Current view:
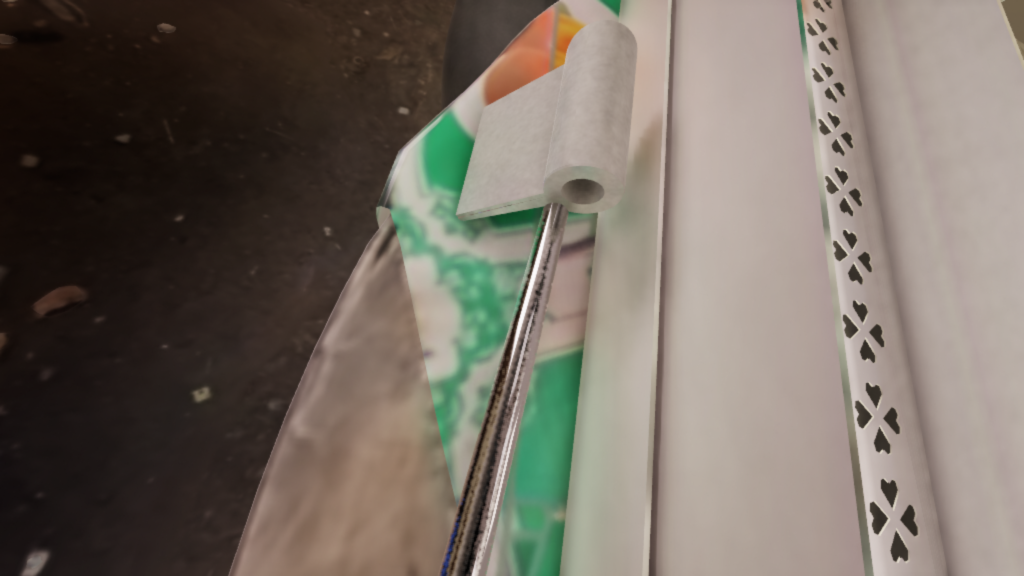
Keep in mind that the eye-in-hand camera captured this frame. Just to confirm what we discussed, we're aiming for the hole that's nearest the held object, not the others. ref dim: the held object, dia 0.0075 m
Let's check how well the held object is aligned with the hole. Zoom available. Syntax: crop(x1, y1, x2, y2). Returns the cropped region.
crop(520, 150, 690, 320)
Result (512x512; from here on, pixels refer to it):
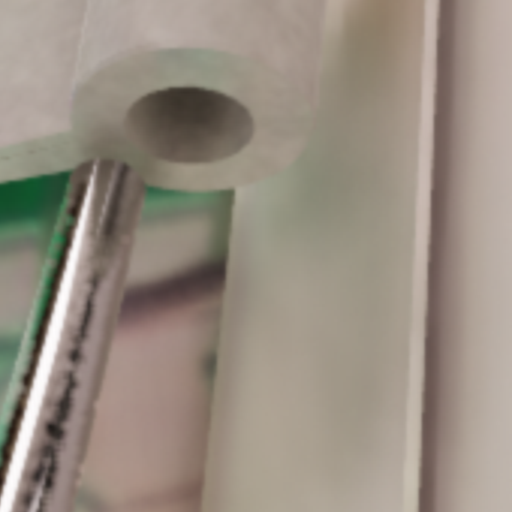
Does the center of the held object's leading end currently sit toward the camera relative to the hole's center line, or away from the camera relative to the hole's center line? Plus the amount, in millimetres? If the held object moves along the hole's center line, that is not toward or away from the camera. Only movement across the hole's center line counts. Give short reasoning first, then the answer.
Leading end at (107, 188), hole at (187, 127)
Gap along the axis ≈ 2.5 mm
Pushed straight in, it lands at (110, 166)
Its miss has a component of 46.4 px away from the camera
Scale that way ≈ 6.18 px/mm
Offset = 46.4 / 6.18 = 7.5 mm
Final answer: away, 7.5 mm
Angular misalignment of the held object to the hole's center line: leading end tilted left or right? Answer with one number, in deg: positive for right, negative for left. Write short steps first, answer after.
Leading end at (107, 188)
30 mm back along its center line: (39, 451)
If it were straight, that would be at (59, 487)
The difference has a component of 20.8 px left
At about 11.88 px/mm, that's 20.8 / 11.88 = 1.8 mm
Its tail end leans asin(1.8 / 30) = 3° that way, so its leading end points right
Final answer: 3
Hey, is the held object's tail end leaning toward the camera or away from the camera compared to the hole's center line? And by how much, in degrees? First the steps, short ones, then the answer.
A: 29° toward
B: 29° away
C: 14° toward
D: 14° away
If it were straight, the held object would be seen about 59° from end-on
It's seen about 45° from end-on
Its tail end leans 59 - 45 = 14° toward the camera, so its leading end points away from the camera
Final answer: C
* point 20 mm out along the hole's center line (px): (160, 333)
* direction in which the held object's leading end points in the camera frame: [0.25, -0.83, 0.50]
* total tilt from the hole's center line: 14°
